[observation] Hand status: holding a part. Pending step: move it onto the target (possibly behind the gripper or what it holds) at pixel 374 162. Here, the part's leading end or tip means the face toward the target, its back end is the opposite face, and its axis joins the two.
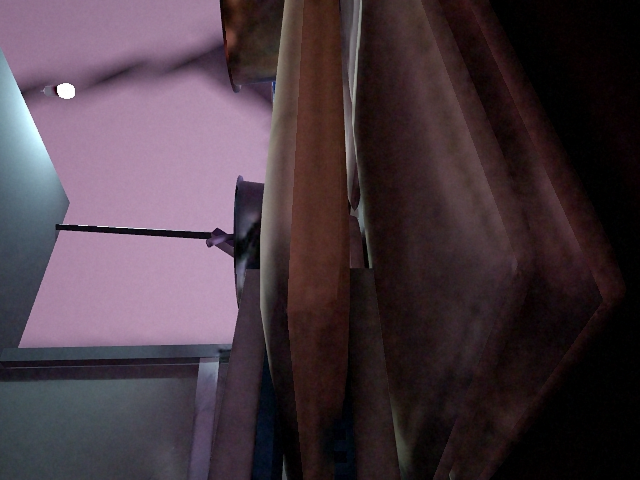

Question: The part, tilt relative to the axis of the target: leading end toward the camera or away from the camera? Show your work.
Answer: If it were straight, the part would be seen about 85° from end-on
It's seen about 89° from end-on
Its back end leans 89 - 85 = 4° away from the camera, so its leading end points toward the camera
Final answer: toward
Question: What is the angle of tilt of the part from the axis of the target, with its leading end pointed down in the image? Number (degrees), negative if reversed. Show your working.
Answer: Leading end at (340, 165)
10 mm back along its center line: (307, 165)
If it were straight, that would be at (307, 165)
The difference has a component of 0.2 px down in the image
At about 3.37 px/mm, that's 0.2 / 3.37 = 0.1 mm
Its back end leans asin(0.1 / 10) = 1° that way, so its leading end points up in the image
Final answer: -1
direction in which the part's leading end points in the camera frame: [1.00, -0.01, -0.01]
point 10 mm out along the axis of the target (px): (341, 162)
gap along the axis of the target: 10.6 mm
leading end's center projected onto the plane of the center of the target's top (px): (375, 165)
